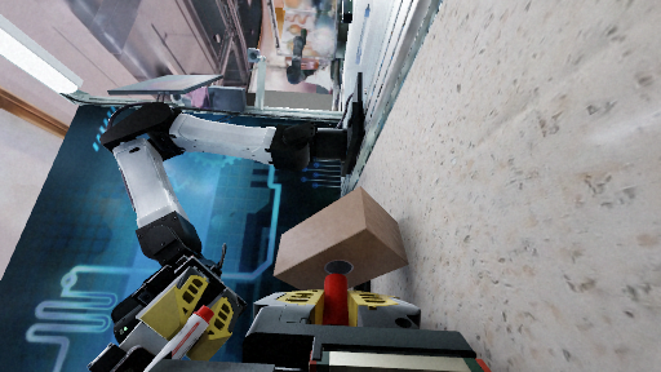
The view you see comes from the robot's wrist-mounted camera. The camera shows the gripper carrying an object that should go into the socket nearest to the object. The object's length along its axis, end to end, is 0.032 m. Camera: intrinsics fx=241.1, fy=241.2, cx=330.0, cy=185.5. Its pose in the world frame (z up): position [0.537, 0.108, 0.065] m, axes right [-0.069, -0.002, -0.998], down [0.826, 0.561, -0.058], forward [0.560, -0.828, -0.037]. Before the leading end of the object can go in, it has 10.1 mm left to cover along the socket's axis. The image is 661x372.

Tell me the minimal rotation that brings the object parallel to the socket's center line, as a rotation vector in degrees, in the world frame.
[-2, 0, -5]
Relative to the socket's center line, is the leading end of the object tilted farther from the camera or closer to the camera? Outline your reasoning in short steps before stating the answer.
Leading end at (336, 280)
20 mm back along its center line: (335, 309)
If it were straight, that would be at (336, 310)
The difference has a component of 1.3 px closer to the camera
At about 0.72 px/mm, that's 1.3 / 0.72 = 1.8 mm
Its rear end leans asin(1.8 / 20) = 5° that way, so its leading end points farther from the camera
Answer: farther
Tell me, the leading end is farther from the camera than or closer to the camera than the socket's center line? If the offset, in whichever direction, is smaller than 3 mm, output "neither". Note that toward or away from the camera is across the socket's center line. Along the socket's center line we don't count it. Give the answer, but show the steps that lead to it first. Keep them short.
Leading end at (336, 280), socket at (338, 267)
Gap along the axis ≈ 10.1 mm
Pushed straight in, it lands at (336, 266)
Its miss has a component of 0.9 px closer to the camera
Scale that way ≈ 0.77 px/mm
Offset = 0.9 / 0.77 = 1.2 mm
Answer: neither
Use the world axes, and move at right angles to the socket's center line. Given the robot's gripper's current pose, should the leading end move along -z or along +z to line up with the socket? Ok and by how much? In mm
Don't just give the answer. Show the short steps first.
Move right ≈ 2.0 mm, along [-0.09, 0.01, -1.00]
Move farther from the camera ≈ 1.1 mm, along [0.99, -0.10, -0.10]
z: 2.0 × -1.0 + 1.1 × -0.1 = -2.1 mm
Answer: -z, 2.1 mm
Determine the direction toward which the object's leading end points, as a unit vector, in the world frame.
[-0.01, -1.00, -0.03]
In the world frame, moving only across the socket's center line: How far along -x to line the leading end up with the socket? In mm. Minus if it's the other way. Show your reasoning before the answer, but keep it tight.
Move right ≈ 2.0 mm, along [-0.09, 0.01, -1.00]
Move farther from the camera ≈ 1.1 mm, along [0.99, -0.10, -0.10]
x: 2.0 × -0.09 + 1.1 × 0.99 = 0.9 mm
Answer: -0.9
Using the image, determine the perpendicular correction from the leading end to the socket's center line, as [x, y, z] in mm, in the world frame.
[0.9, -0.1, -2.1]
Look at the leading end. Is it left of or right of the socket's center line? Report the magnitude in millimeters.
left, 2.0 mm
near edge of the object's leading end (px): (336, 273)
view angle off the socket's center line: 59°
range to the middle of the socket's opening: 18.2 cm
